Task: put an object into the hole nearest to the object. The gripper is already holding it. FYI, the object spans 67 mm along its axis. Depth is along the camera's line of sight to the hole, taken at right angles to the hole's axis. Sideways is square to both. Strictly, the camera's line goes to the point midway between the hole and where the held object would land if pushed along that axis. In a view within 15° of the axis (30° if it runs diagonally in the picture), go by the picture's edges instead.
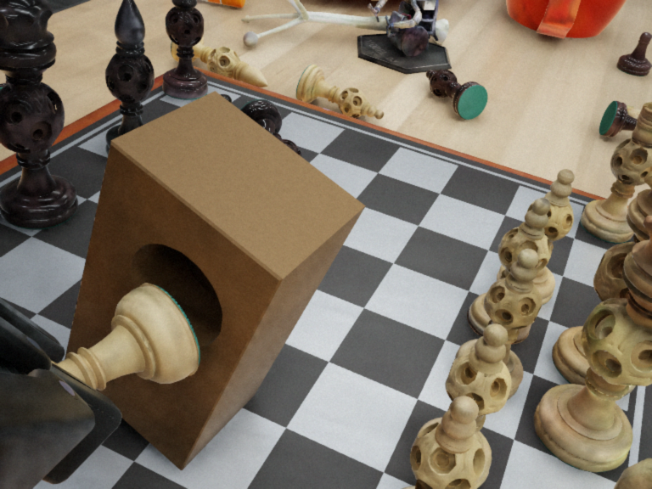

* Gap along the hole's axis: 4 mm
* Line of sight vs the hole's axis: 56 deg
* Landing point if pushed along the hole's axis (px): (179, 321)
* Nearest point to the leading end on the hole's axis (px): (166, 303)

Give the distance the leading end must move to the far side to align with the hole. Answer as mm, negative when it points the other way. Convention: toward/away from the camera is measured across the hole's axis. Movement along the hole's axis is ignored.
-6
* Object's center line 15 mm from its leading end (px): (124, 353)
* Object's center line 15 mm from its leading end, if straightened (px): (132, 358)

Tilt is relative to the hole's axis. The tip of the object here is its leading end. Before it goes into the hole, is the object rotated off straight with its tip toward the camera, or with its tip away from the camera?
It's rotated with its tip toward the camera.
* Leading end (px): (170, 328)

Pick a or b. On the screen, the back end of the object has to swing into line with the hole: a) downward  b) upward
a

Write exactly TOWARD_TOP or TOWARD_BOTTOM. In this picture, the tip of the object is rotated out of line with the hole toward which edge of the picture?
TOWARD_BOTTOM
